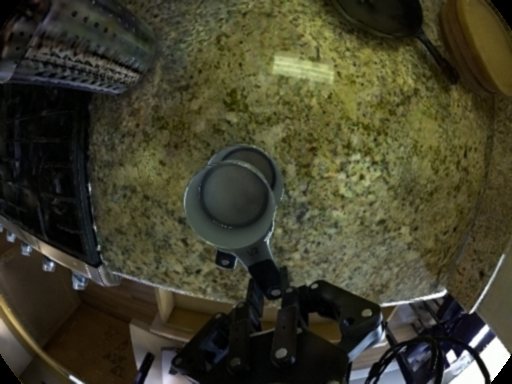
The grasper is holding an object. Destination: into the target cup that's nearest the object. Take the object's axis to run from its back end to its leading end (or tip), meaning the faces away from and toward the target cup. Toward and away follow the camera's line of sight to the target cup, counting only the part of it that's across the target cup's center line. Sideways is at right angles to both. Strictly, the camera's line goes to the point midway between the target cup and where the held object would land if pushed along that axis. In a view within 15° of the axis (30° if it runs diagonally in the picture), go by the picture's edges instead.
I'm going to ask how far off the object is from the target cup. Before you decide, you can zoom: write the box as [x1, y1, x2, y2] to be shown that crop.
[170, 110, 320, 260]
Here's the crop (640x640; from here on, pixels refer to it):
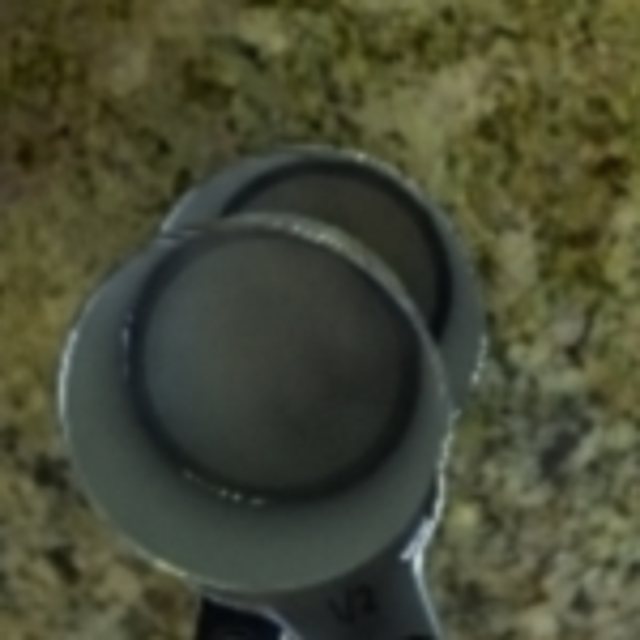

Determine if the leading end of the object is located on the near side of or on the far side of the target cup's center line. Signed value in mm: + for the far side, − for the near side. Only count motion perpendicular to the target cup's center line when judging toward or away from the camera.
4

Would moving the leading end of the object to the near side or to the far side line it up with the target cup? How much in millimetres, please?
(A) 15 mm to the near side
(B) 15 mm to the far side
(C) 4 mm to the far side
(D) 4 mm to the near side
D
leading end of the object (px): (270, 366)
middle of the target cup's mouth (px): (306, 326)
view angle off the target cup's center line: 15°
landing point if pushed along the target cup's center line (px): (285, 335)
